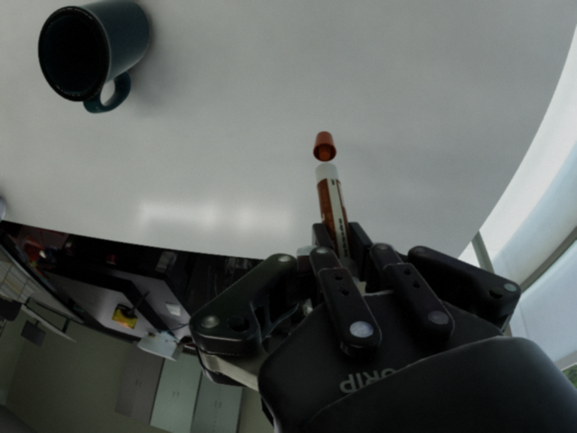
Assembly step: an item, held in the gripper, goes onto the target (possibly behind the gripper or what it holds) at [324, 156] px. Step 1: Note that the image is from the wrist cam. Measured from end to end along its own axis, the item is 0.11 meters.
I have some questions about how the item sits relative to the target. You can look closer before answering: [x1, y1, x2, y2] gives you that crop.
[280, 130, 380, 230]
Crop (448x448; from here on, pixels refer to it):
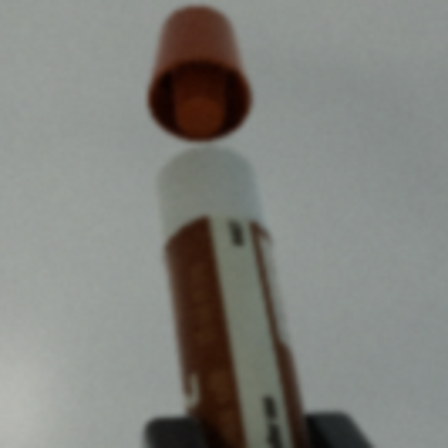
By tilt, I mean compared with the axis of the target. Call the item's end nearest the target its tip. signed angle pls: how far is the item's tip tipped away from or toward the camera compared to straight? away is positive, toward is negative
-4°
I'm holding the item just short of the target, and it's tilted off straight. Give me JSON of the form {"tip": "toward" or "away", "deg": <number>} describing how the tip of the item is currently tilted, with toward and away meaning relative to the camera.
{"tip": "toward", "deg": 4}
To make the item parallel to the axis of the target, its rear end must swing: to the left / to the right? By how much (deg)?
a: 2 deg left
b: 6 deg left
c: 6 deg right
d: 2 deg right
b
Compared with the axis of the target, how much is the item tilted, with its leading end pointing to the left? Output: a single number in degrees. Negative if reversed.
6
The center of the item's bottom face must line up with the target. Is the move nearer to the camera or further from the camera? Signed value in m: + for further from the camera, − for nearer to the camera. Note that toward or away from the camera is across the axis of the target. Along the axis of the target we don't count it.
-0.0016
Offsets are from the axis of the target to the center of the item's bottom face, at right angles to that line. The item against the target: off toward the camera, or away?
away
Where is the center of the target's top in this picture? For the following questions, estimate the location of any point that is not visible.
(200, 118)
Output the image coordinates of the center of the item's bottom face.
(205, 183)
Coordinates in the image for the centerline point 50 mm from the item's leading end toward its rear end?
(245, 419)
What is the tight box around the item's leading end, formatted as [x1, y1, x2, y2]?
[153, 143, 257, 221]
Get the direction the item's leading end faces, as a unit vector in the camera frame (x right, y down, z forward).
[-0.02, -0.78, 0.63]
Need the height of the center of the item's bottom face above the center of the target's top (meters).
0.0171 m
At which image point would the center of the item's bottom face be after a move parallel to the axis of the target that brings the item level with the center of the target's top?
(203, 125)
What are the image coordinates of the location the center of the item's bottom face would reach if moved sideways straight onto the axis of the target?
(201, 175)
